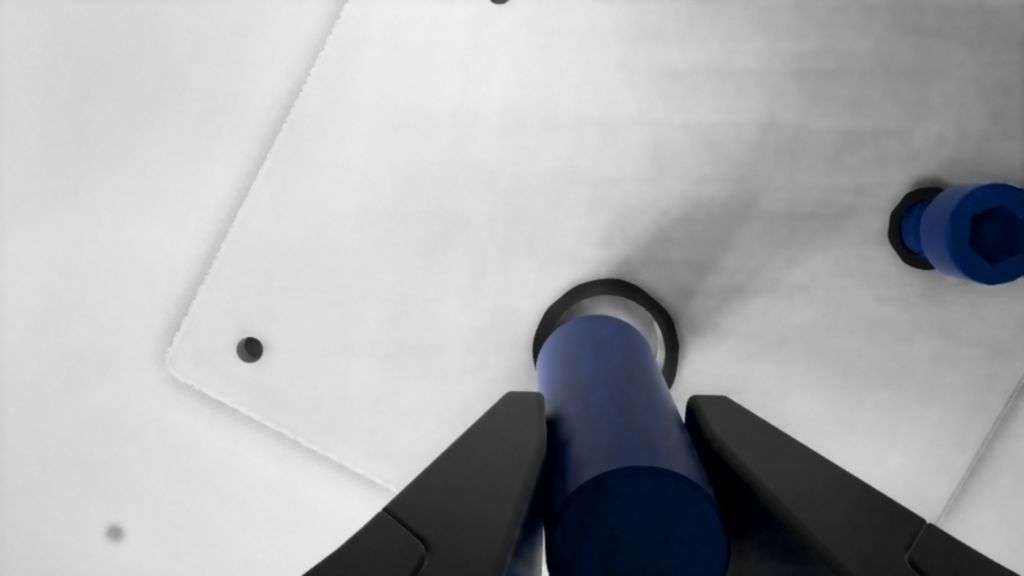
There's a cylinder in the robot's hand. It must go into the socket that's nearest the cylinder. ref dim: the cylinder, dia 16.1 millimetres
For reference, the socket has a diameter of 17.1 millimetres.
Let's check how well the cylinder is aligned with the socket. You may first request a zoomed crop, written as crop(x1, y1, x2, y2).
crop(370, 170, 760, 560)
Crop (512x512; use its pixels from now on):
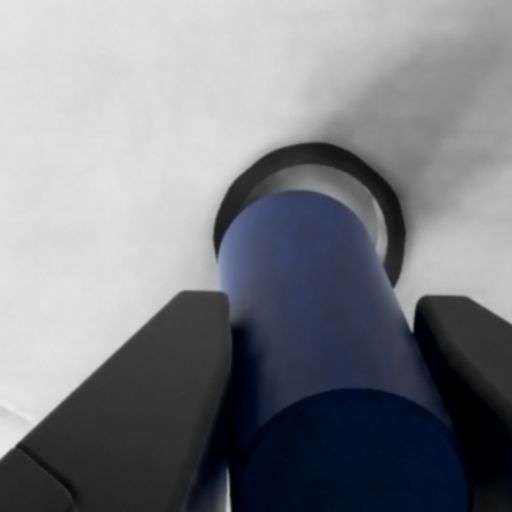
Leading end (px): (295, 264)
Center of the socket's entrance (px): (310, 242)
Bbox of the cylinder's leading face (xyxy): [217, 188, 374, 337]
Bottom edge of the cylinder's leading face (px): (294, 338)
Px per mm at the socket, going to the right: 9.1
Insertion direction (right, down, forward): [-0.01, -0.10, 0.99]
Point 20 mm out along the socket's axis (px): (332, 277)
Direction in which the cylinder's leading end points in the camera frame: [0.01, -0.24, 0.97]
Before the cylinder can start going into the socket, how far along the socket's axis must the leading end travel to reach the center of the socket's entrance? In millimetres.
Hard to tell when looking along the axis: roughly 2 to 18 mm. A side view would settle it.
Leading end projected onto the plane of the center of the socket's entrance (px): (288, 249)
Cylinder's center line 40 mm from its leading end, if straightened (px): (346, 365)
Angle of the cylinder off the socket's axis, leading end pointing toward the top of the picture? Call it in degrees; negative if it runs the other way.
8.1
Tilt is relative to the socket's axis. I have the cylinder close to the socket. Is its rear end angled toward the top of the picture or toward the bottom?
Bottom
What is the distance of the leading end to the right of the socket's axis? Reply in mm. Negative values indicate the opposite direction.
-2.3
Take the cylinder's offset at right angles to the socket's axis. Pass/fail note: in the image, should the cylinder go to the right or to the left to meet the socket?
To the right
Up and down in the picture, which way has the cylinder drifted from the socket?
Down
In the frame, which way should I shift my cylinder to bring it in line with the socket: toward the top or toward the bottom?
top
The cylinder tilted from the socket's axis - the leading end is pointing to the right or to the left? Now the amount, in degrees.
Right, 0.8 degrees
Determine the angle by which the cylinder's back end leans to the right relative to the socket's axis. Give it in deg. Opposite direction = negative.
-0.8
